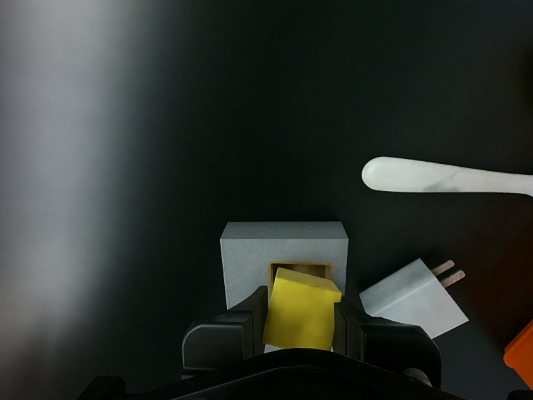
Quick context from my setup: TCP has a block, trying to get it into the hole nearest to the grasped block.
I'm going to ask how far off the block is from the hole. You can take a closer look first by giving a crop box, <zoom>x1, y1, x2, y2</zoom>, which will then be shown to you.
<zoom>230, 240, 370, 380</zoom>
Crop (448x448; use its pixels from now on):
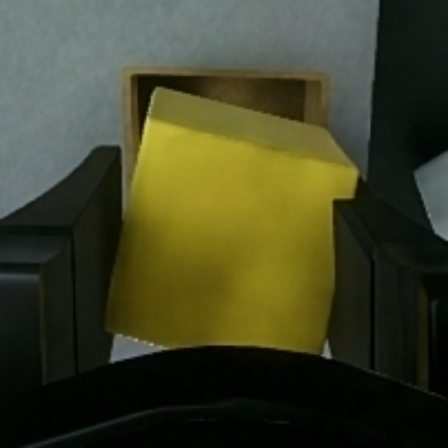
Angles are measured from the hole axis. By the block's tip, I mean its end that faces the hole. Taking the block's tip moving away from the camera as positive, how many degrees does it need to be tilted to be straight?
-25°
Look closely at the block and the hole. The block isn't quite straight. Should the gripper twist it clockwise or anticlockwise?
anticlockwise
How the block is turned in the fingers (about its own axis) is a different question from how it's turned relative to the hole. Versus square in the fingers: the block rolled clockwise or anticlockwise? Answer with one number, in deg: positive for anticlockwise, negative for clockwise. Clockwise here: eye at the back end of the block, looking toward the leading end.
-13
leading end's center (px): [222, 194]
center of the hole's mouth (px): [224, 157]
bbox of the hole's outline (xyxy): [129, 74, 323, 235]
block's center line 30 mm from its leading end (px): [229, 246]
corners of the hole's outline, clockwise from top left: [129, 74], [323, 75], [314, 235], [135, 231]
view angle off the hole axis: 38 deg
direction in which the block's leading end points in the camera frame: [0.08, 0.08, 0.99]
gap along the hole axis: 11.6 mm
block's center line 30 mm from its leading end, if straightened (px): [230, 320]
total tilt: 25 deg
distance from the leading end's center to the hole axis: 0.9 mm
